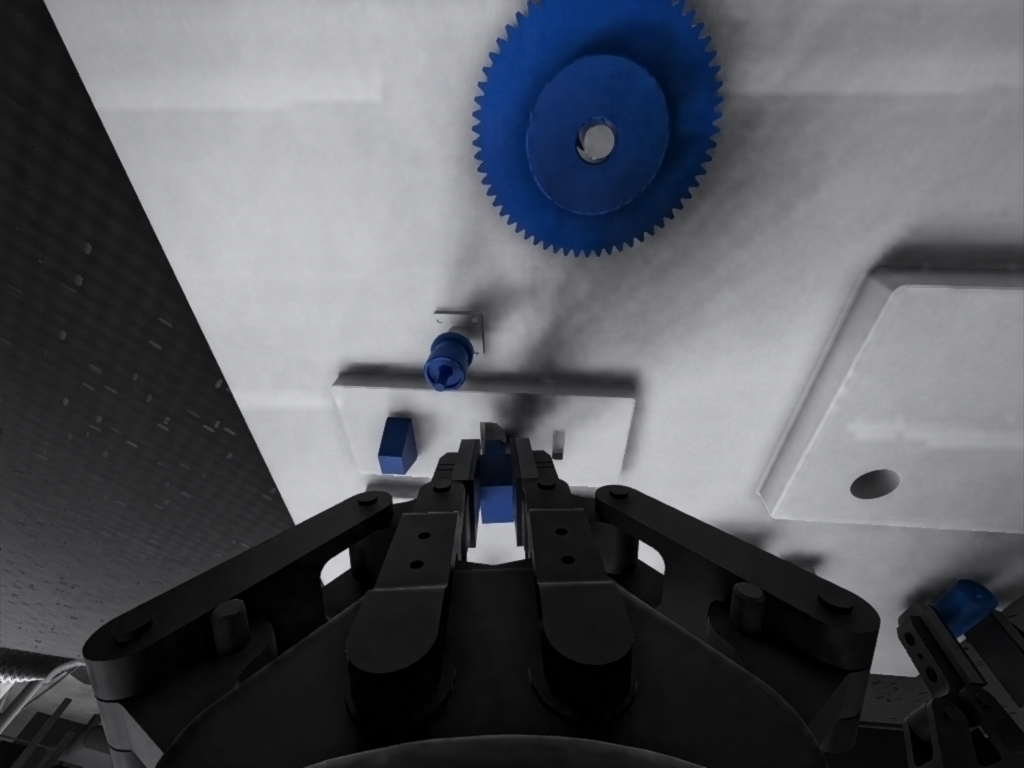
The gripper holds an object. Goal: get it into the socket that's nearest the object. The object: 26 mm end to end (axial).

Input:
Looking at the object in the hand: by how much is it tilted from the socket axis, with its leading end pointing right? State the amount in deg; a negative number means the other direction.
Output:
-7
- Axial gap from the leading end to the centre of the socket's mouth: 2.4 mm
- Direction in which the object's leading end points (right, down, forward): [-0.04, -0.59, 0.81]
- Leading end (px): [496, 454]
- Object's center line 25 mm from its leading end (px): [496, 503]
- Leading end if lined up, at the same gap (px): [491, 444]
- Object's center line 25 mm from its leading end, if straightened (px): [488, 503]

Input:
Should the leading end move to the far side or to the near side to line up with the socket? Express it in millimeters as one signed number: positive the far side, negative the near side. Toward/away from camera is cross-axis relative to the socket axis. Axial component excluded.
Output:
-5.2

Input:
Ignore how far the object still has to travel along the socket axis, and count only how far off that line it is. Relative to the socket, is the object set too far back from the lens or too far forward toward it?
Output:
Too far back from the lens, 5.2 mm.
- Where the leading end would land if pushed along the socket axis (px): [496, 450]
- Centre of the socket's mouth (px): [492, 440]
